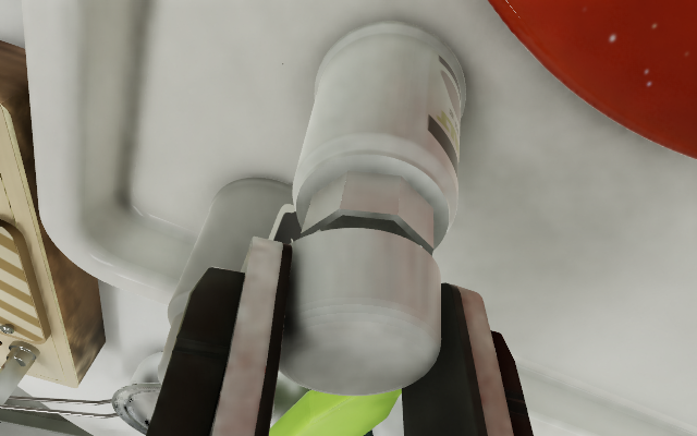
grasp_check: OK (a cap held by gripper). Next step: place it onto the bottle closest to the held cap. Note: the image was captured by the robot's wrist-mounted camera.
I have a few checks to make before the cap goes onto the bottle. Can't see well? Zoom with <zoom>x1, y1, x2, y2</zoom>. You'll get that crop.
<zoom>200, 160, 470, 430</zoom>
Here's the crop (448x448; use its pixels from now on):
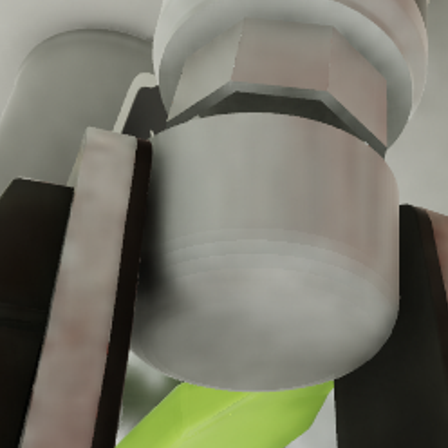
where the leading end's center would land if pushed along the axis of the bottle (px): (259, 176)
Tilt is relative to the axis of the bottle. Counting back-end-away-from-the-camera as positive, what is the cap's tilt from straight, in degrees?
4 degrees
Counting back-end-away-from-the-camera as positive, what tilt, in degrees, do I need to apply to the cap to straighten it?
-4 degrees
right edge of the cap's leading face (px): (395, 216)
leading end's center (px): (254, 208)
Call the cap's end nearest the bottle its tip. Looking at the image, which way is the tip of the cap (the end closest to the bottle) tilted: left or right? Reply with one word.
left
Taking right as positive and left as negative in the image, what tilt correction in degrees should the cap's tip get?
7°
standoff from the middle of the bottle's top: 4.9 mm
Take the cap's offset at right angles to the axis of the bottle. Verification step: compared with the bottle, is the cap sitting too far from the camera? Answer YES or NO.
YES
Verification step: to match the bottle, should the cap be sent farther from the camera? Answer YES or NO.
NO
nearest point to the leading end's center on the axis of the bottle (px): (268, 198)
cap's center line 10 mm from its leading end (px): (253, 289)
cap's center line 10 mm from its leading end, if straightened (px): (241, 285)
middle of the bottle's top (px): (272, 165)
